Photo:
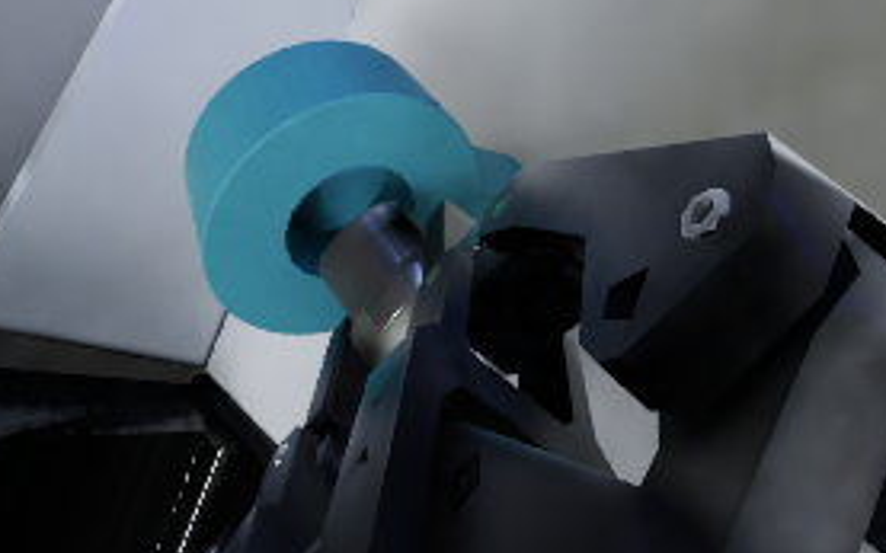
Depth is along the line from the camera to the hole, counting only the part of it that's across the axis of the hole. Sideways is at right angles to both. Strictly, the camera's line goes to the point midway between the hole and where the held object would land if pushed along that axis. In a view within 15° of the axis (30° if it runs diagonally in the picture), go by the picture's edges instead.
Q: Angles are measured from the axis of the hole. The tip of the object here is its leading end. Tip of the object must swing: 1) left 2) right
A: 2
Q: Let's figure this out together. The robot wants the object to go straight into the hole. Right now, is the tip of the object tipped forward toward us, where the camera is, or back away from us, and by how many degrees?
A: Forward toward us, 22 degrees.
